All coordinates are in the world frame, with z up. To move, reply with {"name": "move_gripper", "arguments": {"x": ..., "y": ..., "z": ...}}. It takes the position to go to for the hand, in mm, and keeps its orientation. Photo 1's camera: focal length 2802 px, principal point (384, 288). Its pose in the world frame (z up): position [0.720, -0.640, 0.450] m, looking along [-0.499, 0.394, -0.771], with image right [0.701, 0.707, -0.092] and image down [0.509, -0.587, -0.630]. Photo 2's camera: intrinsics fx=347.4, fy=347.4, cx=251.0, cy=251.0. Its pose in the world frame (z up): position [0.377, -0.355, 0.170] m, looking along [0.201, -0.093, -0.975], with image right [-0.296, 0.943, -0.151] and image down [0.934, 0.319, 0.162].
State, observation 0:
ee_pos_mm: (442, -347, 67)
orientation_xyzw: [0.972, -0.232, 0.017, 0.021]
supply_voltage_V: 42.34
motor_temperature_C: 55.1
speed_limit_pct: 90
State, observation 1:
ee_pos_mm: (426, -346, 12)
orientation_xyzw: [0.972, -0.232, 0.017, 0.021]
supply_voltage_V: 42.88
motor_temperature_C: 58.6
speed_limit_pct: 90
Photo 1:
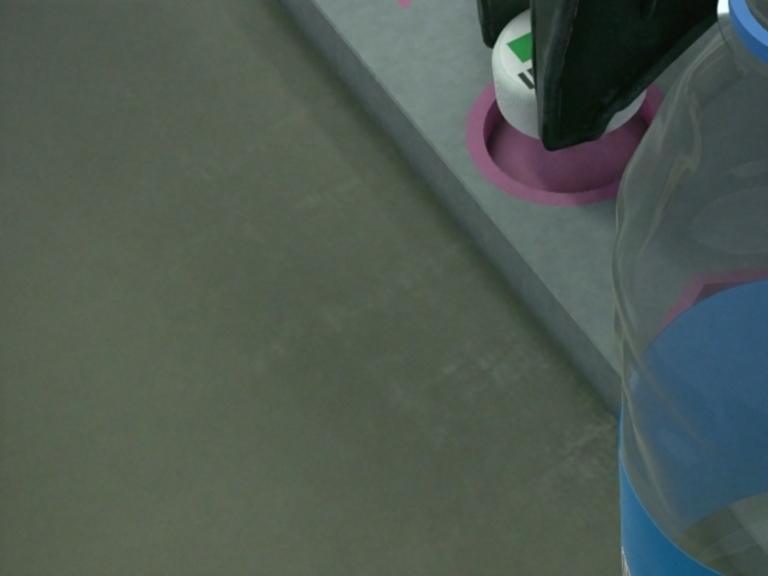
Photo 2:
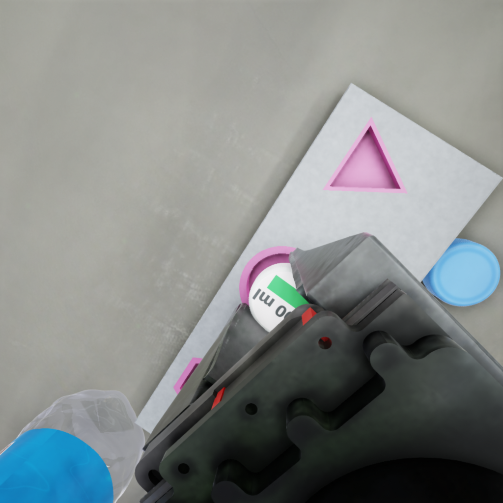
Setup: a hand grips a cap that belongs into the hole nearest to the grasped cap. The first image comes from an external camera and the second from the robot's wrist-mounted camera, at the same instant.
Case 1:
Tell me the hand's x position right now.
426 mm
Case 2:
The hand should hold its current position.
{"name": "move_gripper", "arguments": {"x": 426, "y": -346, "z": 12}}
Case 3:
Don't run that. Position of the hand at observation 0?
(442, -347, 67)
